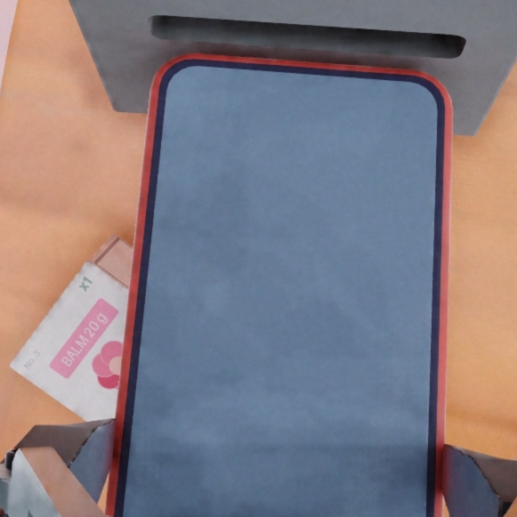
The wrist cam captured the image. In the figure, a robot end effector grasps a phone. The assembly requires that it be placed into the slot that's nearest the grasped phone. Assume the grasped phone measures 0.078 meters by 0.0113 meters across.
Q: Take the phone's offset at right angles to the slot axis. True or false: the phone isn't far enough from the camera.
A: False
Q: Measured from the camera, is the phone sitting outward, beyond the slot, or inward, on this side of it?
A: Outward
